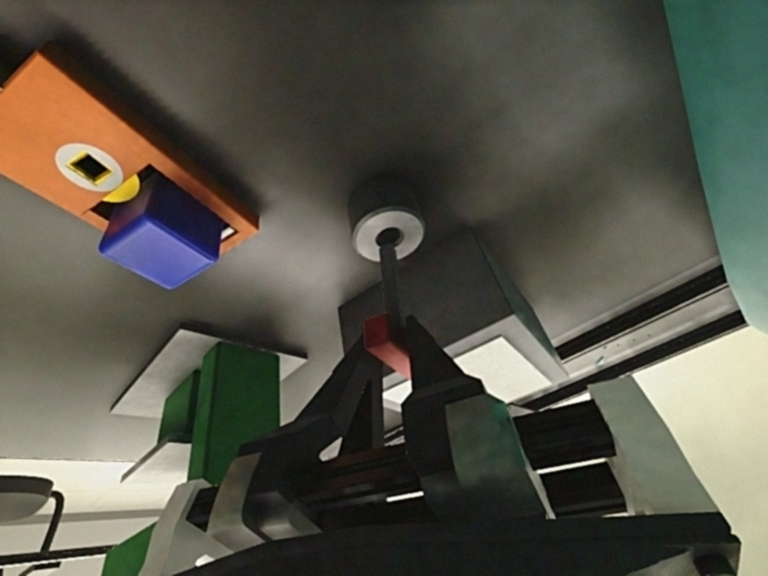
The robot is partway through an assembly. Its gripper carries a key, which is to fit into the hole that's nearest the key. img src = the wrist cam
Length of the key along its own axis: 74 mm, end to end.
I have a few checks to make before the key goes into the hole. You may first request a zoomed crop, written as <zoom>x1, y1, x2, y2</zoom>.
<zoom>340, 200, 440, 300</zoom>
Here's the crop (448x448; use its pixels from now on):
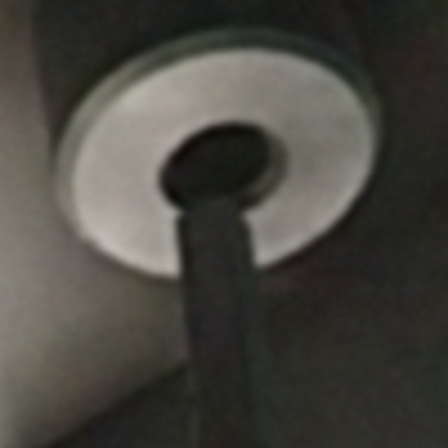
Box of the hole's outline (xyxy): [162, 124, 284, 215]
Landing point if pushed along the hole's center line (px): (205, 196)

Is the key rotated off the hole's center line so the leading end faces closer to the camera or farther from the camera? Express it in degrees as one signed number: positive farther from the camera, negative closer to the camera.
0
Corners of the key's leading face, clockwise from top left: (170, 213), (224, 189), (252, 225), (200, 247)

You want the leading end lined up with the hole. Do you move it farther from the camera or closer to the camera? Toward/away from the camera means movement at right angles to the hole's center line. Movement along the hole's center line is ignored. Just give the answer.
Closer

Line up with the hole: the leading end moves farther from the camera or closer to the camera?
Closer
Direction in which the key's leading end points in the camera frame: [-0.08, -0.80, 0.60]
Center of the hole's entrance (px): (223, 171)
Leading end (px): (212, 219)

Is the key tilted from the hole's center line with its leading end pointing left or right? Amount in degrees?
6° right

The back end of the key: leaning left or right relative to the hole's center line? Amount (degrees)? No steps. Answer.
6° left
